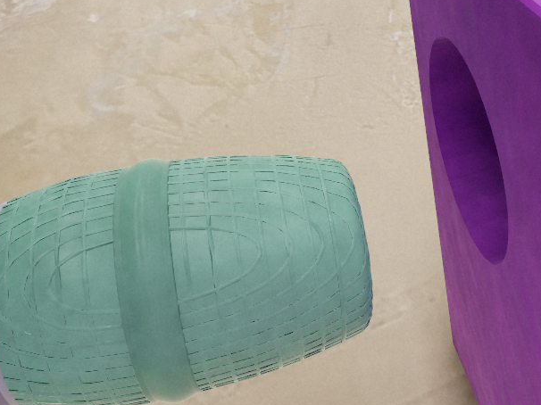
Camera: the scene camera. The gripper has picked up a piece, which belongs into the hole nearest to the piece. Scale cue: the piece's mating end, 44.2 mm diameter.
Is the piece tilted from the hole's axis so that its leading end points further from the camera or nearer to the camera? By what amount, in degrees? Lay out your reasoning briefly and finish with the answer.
If it were straight, the piece would be seen about 87° from end-on
It's seen about 82° from end-on
Its rear end leans 87 - 82 = 5° nearer to the camera, so its leading end points further from the camera
Answer: further, 5°
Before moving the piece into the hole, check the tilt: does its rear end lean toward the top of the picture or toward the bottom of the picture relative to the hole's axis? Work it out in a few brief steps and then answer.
Leading end at (360, 241)
50 mm back along its center line: (96, 289)
If it were straight, that would be at (107, 311)
The difference has a component of 24.9 px toward the top of the picture
At about 5.29 px/mm, that's 24.9 / 5.29 = 4.7 mm
Its rear end leans asin(4.7 / 50) = 5° that way, so its leading end points toward the bottom of the picture
Answer: up
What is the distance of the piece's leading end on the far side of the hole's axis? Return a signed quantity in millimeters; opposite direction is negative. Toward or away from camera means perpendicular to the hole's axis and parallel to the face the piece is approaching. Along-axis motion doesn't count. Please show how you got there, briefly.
Leading end at (360, 241), hole at (464, 151)
Gap along the axis ≈ 24.6 mm
Pushed straight in, it lands at (471, 211)
Its miss has a component of 8.5 px further from the camera
Scale that way ≈ 1.06 px/mm
Offset = 8.5 / 1.06 = 8.0 mm
Answer: 8.0
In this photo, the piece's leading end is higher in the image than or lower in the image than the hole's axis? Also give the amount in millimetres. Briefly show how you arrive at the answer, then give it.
Leading end at (360, 241), hole at (464, 151)
Gap along the axis ≈ 24.6 mm
Pushed straight in, it lands at (471, 211)
Its miss has a component of 59.8 px toward the bottom of the picture
Scale that way ≈ 4.74 px/mm
Offset = 59.8 / 4.74 = 12.6 mm
Answer: lower, 12.6 mm
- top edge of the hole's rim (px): (434, 40)
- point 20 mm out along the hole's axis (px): (369, 175)
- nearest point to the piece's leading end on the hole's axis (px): (346, 181)
